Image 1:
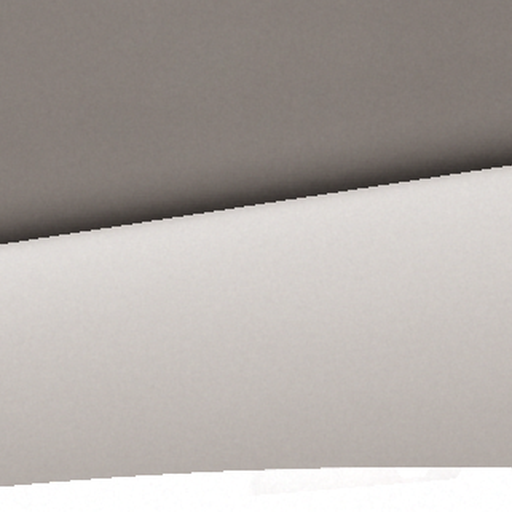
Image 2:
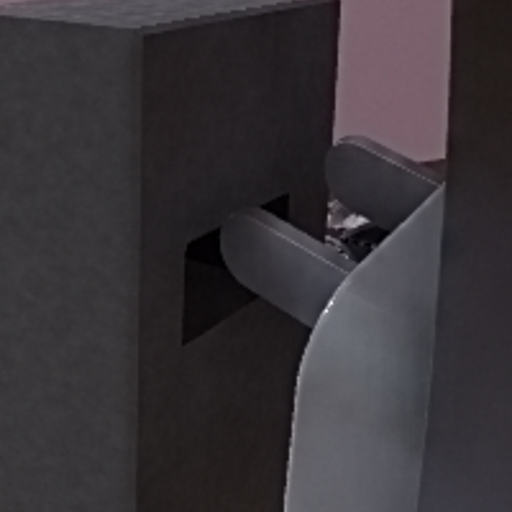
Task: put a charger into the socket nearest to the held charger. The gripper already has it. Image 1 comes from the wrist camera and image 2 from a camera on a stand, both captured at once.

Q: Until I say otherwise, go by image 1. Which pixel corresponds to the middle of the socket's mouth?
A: [343, 450]
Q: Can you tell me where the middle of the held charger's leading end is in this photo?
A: [312, 483]
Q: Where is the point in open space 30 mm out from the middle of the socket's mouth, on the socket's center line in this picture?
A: [278, 51]
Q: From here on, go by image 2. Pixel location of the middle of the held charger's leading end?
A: [277, 194]
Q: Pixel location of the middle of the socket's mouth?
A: [239, 264]
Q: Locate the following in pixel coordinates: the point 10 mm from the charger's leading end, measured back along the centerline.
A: [391, 249]
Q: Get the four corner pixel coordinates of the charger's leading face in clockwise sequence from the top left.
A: [218, 206], [333, 125], [327, 182], [216, 268]
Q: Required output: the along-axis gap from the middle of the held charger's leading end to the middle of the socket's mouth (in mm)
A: 2
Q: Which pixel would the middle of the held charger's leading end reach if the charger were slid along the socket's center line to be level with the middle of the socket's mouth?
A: [253, 189]
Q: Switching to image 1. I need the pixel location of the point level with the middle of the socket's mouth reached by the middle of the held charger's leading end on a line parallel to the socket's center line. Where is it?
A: [316, 508]
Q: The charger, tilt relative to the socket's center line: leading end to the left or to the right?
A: left
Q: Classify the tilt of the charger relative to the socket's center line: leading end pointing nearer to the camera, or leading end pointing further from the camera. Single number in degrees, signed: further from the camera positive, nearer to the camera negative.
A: -10
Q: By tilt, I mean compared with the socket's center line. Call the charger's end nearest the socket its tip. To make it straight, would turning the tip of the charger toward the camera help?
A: No
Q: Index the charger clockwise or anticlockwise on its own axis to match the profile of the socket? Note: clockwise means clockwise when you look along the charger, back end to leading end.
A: clockwise
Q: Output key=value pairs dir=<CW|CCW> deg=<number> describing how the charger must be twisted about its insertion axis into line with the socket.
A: dir=CW deg=16
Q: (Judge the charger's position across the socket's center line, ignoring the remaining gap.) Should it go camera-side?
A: No.
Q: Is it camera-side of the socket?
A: Yes.
